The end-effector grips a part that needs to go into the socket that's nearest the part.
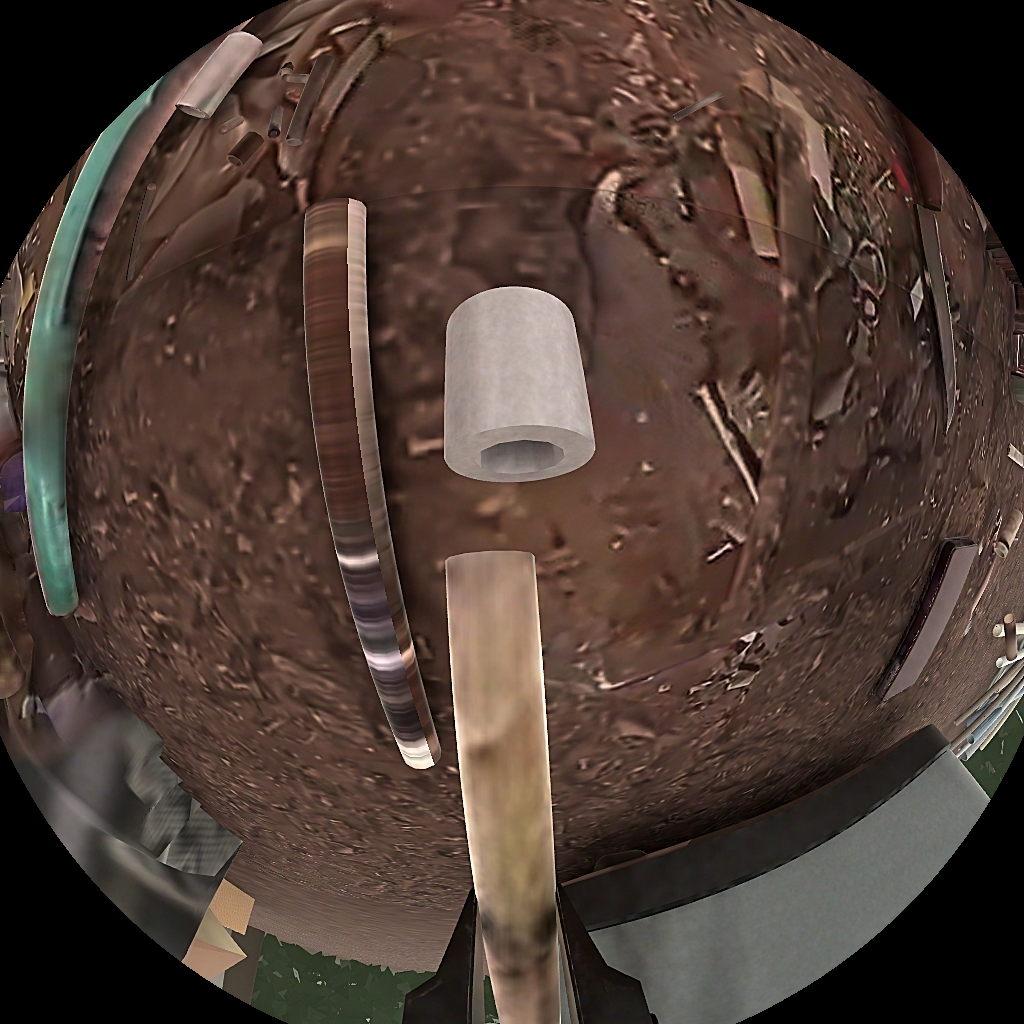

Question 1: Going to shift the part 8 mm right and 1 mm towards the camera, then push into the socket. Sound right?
Yes. It's already straight, so go ahead.
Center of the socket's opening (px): (520,458)
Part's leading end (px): (490,558)
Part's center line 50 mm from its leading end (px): (506,790)
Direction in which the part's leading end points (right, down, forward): [-0.07, -0.96, 0.27]
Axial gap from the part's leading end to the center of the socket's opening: 21 mm
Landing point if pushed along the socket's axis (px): (485,461)
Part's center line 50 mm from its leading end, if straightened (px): (504,787)
